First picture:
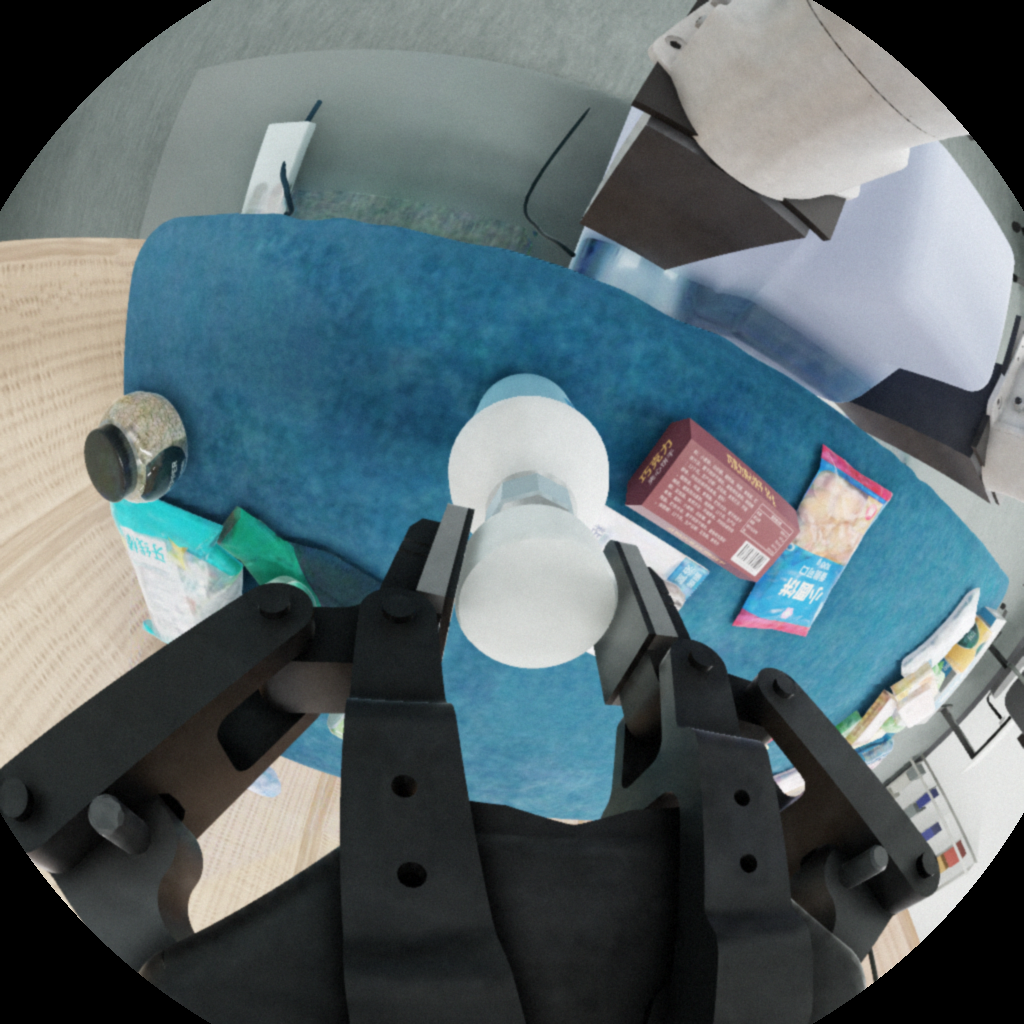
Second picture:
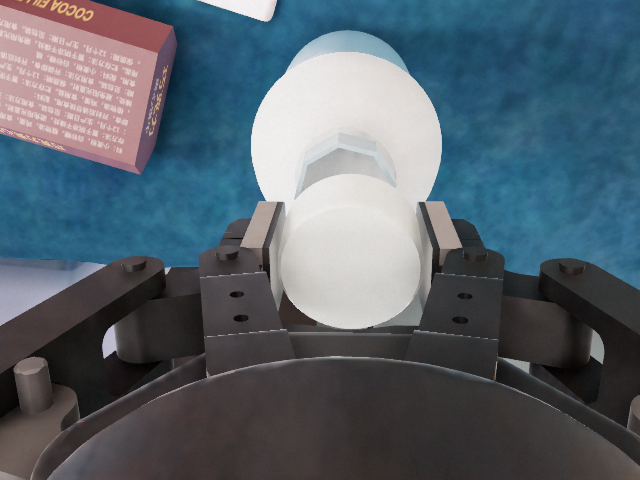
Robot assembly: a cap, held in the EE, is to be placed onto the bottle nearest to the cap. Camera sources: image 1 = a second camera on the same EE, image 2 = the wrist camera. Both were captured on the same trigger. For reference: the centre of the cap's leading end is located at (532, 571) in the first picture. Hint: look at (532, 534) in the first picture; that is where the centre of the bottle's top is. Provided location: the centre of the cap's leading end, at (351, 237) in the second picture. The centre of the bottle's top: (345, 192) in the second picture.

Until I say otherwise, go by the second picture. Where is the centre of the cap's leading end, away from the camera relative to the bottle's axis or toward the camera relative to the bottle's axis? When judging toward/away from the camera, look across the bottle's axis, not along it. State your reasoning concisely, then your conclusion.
The second picture: leading end at (351, 237), bottle at (345, 192)
The first picture: leading end at (532, 571), bottle at (532, 534)
Let g be the gap along the axis, d the offset away from the second picture's camera, and s the offset to the right in the second picture
s ≈ 1.8 mm
In the second picture it looks 11.8 mm out along the axis: 0.3 g + 0.95 d - 0.01 s = 11.8
In the first picture it looks 9.4 mm out along the axis: 0.5 g - 0.83 d - 0.26 s = 9.4
Solving: g = 26.5 mm, d = 4.1 mm
Final answer: Away

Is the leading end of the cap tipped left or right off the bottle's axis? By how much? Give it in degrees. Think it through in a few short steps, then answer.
Leading end at (351, 237)
10 mm back along its center line: (350, 255)
If it were straight, that would be at (351, 251)
The difference has a component of 0.7 px left
At about 3.98 px/mm, that's 0.7 / 3.98 = 0.2 mm
Its rear end leans asin(0.2 / 10) = 1° that way, so its leading end points right
Final answer: 1 degree right

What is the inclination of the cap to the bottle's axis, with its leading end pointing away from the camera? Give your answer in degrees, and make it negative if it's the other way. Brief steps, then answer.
If it were straight, the cap would be seen about 21° from end-on
It's seen about 27° from end-on
Its rear end leans 27 - 21 = 6° away from the camera, so its leading end points toward the camera
Final answer: -6
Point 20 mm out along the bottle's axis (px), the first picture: (533, 571)
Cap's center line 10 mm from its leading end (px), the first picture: (535, 592)
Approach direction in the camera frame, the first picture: [0.02, -0.45, 0.89]
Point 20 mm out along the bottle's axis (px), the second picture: (344, 214)
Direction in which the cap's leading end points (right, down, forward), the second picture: [0.06, -0.46, 0.89]
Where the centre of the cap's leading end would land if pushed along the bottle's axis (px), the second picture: (351, 205)
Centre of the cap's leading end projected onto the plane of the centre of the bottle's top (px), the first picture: (530, 522)

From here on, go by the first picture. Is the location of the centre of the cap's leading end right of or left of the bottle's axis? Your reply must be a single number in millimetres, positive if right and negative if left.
-0.4

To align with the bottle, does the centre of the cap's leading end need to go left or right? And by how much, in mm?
0.4 mm right
